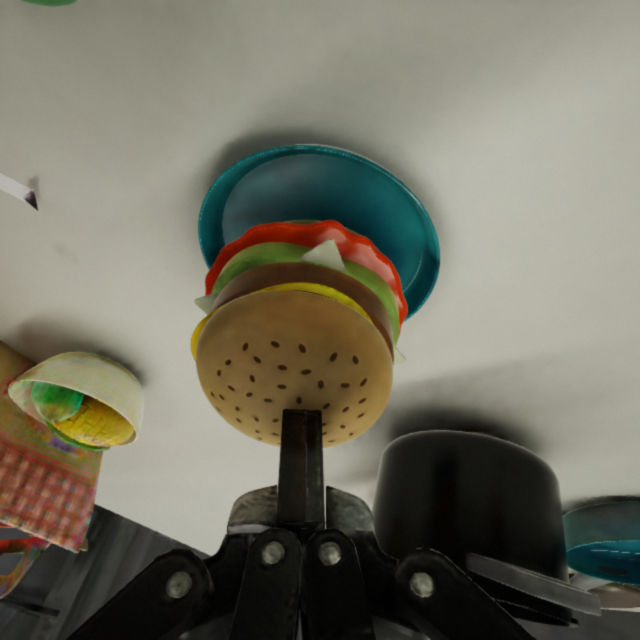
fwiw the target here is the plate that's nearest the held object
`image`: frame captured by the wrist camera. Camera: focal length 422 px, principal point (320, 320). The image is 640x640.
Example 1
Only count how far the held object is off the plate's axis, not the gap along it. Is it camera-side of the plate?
No.
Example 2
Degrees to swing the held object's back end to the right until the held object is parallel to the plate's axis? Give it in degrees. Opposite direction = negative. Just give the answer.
-3
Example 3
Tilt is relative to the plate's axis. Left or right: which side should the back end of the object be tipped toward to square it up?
Left
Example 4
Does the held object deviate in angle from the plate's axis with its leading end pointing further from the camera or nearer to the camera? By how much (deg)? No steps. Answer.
9° further
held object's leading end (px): (311, 293)
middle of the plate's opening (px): (314, 263)
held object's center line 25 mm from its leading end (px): (303, 333)
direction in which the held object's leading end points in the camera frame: [0.10, -0.64, 0.76]
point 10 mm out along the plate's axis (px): (309, 279)
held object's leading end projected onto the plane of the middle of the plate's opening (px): (314, 281)
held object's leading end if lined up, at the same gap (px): (310, 275)
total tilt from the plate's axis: 10°
